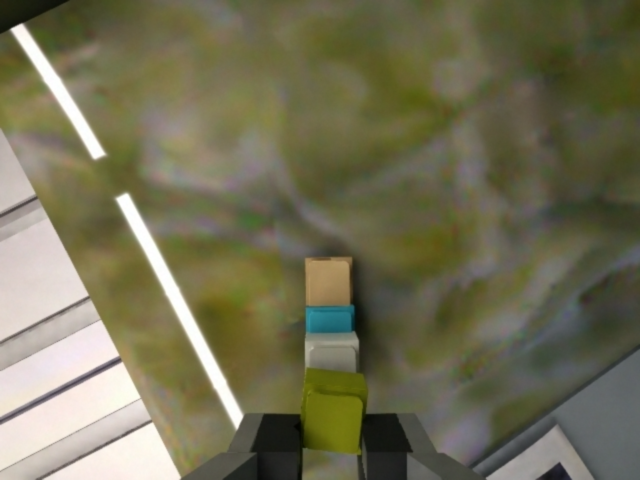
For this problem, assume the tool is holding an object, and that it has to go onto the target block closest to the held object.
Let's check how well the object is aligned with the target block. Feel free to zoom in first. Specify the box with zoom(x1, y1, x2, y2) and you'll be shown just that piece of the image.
zoom(250, 300, 430, 480)
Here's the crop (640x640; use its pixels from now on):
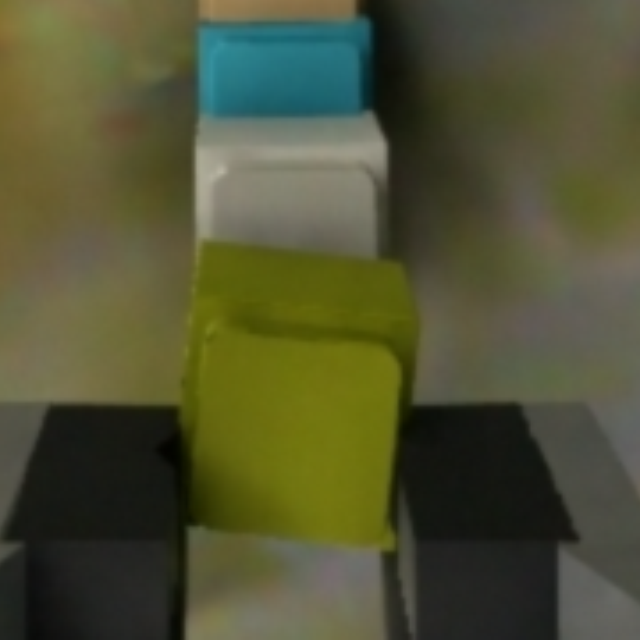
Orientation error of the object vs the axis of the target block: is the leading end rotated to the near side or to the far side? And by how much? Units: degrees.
Far side, 0.5°
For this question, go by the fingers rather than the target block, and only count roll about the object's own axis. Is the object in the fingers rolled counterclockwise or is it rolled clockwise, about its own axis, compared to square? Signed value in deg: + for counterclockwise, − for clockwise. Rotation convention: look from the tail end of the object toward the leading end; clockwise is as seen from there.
-6.8
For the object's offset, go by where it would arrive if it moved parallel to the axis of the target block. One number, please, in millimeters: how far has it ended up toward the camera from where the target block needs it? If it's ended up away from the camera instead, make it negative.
-2 mm
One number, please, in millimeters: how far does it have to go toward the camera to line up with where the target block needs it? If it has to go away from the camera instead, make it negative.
+2 mm
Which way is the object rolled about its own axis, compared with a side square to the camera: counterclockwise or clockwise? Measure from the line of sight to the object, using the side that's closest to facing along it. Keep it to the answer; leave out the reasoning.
Clockwise
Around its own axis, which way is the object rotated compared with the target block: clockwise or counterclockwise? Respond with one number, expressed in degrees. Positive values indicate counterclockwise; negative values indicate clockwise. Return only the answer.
-7.5
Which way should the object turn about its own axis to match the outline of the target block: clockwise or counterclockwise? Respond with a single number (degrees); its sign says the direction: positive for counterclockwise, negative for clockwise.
7.5
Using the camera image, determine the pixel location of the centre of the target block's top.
(295, 302)
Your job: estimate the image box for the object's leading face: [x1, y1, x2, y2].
[176, 237, 402, 466]
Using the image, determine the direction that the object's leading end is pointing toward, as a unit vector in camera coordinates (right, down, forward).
[0.01, 0.01, 1.00]
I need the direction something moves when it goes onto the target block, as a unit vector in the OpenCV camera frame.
[-0.01, 0.01, 1.00]
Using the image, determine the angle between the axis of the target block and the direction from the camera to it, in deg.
25.2°
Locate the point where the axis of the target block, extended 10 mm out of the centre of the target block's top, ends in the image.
(302, 368)
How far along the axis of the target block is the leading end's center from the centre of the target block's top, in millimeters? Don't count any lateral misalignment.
3 mm
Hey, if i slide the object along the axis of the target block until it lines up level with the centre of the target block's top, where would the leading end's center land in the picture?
(287, 331)
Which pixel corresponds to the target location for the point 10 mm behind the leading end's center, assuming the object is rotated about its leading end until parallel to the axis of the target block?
(296, 427)
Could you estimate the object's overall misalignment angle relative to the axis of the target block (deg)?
0.9°
